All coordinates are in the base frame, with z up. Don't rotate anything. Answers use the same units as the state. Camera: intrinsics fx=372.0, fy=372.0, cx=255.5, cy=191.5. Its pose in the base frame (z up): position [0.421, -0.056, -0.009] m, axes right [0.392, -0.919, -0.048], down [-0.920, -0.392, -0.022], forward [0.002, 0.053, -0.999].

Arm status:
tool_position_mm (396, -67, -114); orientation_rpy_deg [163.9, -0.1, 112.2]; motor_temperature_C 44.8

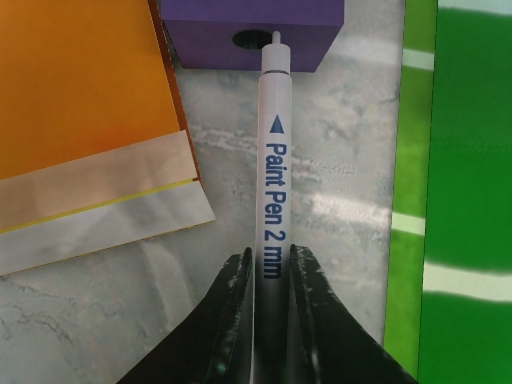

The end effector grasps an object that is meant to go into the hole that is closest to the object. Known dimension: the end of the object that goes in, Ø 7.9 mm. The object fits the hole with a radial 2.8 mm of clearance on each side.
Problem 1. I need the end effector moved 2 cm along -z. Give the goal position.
(396, -67, -134)
